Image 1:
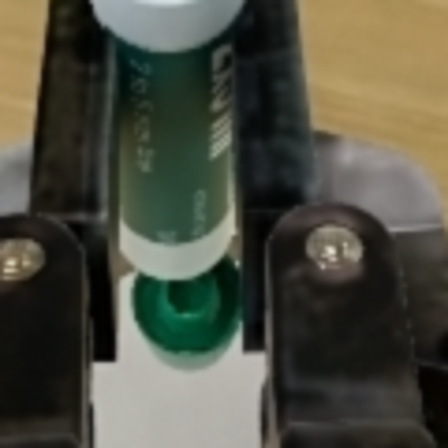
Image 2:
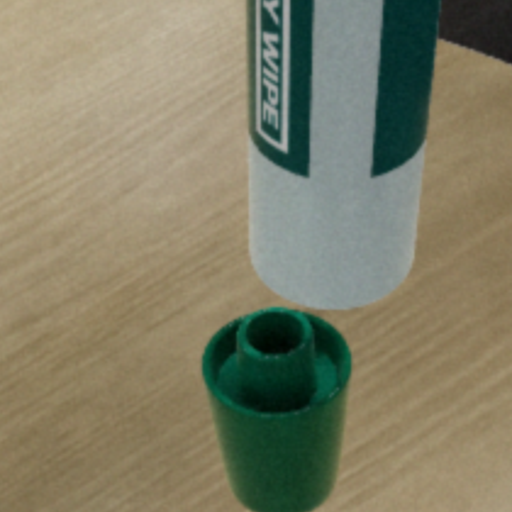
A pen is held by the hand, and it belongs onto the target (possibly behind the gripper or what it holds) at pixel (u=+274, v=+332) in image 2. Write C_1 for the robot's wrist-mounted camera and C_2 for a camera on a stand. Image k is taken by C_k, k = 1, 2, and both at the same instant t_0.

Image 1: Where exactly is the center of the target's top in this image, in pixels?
(188, 289)
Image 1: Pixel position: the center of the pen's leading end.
(174, 223)
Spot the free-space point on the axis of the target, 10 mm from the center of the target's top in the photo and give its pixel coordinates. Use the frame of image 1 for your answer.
(188, 274)
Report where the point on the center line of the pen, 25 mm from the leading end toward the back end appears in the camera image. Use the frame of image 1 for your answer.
(172, 166)
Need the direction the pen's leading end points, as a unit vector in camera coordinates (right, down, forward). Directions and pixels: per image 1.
[-0.06, 0.49, 0.87]
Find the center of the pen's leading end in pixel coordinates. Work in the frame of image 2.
(331, 252)
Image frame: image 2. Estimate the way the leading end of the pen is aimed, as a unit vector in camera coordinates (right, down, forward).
[0.00, 0.56, 0.83]
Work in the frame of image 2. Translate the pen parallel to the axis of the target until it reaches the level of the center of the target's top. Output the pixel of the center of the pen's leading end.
(332, 343)
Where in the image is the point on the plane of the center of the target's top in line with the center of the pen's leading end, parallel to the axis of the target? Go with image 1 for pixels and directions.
(175, 247)
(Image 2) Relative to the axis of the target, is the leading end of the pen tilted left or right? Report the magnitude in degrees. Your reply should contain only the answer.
2.0° left
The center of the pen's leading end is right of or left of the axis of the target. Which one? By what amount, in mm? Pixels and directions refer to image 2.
6.9 mm right
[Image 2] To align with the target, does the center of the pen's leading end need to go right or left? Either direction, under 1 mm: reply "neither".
Left
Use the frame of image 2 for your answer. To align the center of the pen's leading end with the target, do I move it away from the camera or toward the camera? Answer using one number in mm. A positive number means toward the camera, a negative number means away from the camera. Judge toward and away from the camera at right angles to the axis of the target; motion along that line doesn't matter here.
-2.2
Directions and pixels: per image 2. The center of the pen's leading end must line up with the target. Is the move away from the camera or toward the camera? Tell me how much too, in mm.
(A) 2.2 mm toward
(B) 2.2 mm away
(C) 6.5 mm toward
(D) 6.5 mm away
B
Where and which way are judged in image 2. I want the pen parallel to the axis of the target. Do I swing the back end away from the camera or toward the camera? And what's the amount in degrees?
1.6° away
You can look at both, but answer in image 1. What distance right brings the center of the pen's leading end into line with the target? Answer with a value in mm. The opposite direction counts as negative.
2.4
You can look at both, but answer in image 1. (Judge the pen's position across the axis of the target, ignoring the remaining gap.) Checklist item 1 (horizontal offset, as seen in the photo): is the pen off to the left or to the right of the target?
Left
